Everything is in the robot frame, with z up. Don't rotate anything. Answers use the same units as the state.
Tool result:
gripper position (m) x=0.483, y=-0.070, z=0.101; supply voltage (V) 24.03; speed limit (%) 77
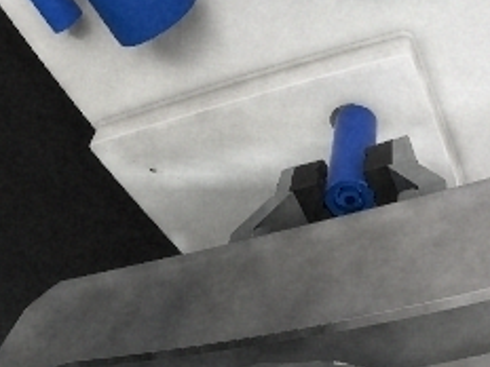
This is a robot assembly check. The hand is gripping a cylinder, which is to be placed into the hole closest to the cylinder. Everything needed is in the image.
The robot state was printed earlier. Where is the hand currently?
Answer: x=0.483, y=-0.070, z=0.101

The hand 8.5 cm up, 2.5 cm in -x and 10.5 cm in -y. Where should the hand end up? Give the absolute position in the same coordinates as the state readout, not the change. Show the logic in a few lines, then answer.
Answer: Now at x=0.483, y=-0.070, z=0.101
Move by x=-0.025, y=-0.105, z=0.085
x: 0.483 - 0.025 = 0.458
y: -0.070 - 0.105 = -0.175
z: 0.101 + 0.085 = 0.186
Final answer: x=0.458, y=-0.175, z=0.186
